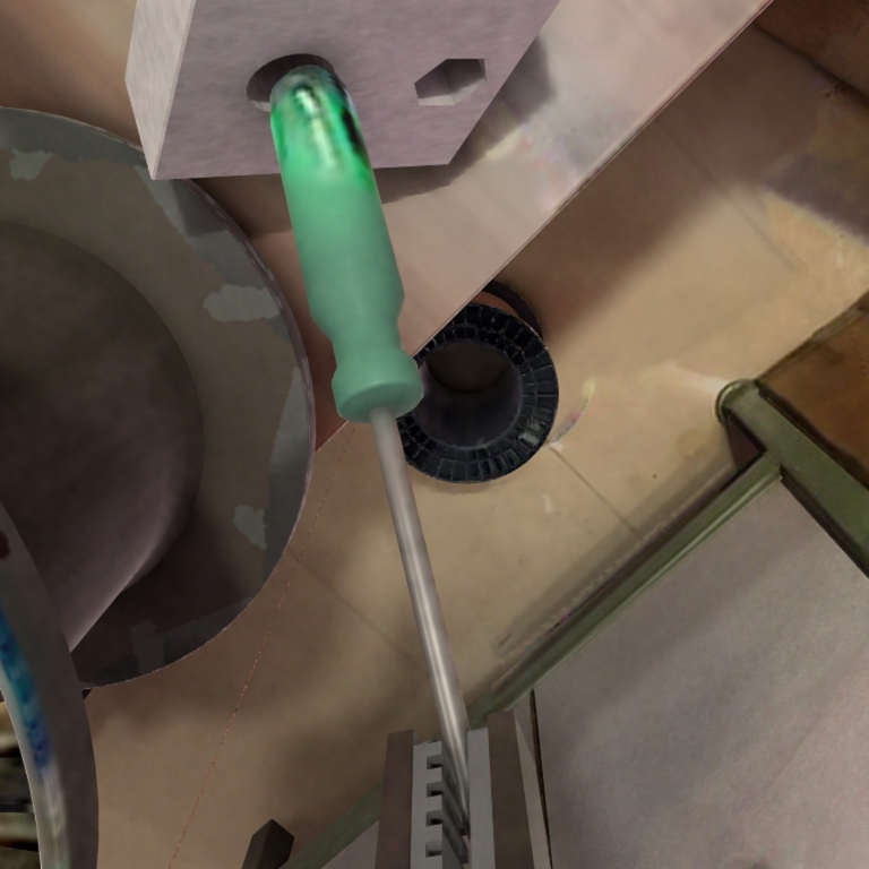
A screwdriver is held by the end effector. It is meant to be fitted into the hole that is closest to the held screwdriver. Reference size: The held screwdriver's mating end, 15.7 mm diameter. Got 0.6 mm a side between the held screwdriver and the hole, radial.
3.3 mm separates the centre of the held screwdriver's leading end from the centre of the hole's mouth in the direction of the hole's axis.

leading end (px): [306, 86]
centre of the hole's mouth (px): [291, 84]
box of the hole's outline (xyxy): [246, 53, 335, 112]
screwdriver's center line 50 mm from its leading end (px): [362, 319]
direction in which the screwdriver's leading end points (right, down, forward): [-0.23, -0.90, 0.38]
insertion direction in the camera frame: [-0.30, -0.93, 0.22]
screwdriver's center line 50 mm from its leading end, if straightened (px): [385, 335]
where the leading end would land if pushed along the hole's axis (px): [301, 71]

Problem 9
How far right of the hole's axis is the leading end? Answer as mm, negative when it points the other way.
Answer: 2.6

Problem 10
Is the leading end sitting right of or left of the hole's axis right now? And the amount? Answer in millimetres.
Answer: right, 2.6 mm

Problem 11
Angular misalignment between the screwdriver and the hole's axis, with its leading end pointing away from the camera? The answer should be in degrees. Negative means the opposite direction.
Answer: 9.5

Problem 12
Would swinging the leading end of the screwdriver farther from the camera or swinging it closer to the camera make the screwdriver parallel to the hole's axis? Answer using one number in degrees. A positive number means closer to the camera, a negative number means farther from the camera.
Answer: 9.5

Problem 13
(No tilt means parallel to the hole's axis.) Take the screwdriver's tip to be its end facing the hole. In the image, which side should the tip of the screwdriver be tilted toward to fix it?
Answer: Left

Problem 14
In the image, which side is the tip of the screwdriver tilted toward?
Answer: Right

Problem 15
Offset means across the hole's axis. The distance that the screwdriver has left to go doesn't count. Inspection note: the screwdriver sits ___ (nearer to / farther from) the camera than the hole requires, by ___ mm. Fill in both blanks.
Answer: Nearer to, 2.9 mm

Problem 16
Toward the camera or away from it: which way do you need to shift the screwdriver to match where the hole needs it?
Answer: Away
